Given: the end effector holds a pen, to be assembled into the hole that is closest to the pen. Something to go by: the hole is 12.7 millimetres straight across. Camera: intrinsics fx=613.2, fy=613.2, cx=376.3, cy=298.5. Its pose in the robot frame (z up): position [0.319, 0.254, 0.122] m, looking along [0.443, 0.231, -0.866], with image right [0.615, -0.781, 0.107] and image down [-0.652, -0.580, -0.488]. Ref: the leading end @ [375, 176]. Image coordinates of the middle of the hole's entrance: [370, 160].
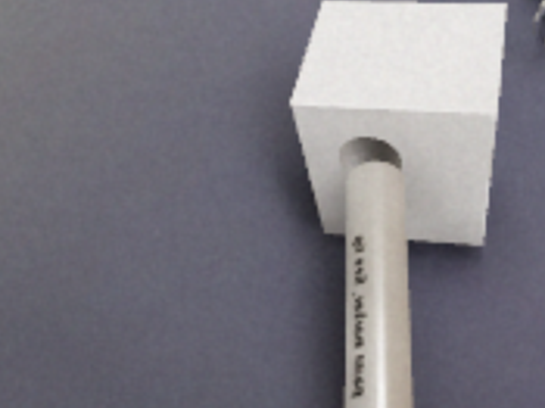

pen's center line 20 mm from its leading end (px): [376, 269]

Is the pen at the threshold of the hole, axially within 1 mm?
no
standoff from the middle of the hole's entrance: 6 mm
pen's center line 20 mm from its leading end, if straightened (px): [357, 263]

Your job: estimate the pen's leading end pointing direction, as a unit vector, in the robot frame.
[0.77, 0.63, 0.06]

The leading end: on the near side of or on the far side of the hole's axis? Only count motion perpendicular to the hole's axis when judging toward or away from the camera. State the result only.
near side

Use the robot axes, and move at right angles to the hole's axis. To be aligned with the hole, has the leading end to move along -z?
yes

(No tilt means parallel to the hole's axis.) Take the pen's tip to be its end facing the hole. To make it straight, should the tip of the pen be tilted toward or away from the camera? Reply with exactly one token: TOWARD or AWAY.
AWAY

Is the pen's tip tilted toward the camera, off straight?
Yes.
